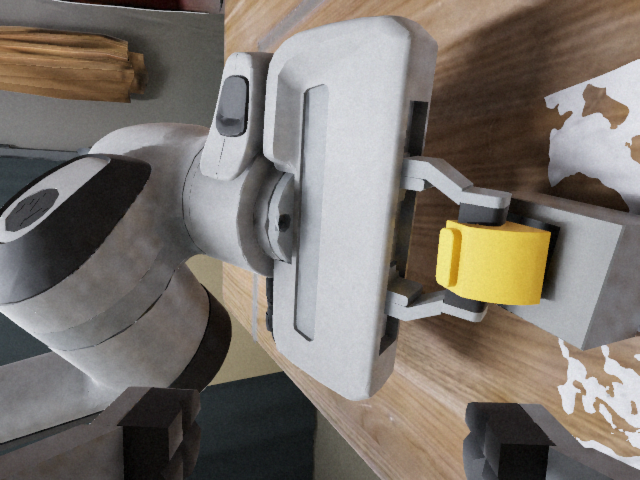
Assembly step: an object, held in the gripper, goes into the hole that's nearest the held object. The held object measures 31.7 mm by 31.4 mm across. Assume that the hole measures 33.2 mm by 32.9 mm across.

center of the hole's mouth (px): (517, 251)
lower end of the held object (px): (518, 258)
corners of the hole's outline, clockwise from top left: (496, 208), (560, 227), (539, 298), (481, 271)
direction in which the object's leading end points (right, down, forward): [0.96, -0.03, 0.27]
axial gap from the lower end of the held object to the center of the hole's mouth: 4.0 mm
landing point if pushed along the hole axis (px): (523, 258)
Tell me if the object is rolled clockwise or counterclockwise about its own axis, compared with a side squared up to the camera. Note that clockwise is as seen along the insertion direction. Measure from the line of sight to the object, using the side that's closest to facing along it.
clockwise
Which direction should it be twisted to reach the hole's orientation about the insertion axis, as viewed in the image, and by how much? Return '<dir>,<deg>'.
clockwise,5.1
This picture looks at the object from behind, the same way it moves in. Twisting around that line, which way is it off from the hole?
Counterclockwise.
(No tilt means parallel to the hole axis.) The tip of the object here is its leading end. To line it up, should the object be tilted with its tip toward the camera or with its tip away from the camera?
Tilt it 12.0° with its tip away from the camera.
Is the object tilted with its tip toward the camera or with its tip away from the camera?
It's tilted 12.0° with its tip toward the camera.
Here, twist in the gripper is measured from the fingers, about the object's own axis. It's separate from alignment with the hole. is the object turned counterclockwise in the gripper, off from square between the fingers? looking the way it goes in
yes
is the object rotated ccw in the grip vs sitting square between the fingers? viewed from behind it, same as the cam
yes
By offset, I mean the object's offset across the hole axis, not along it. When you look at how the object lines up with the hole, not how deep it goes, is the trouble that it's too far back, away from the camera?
No
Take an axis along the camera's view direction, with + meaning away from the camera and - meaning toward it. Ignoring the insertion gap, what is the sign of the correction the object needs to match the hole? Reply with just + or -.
+
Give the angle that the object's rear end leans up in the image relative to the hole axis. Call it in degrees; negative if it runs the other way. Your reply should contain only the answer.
0.9
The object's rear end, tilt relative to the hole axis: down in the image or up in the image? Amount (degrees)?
0.9° up
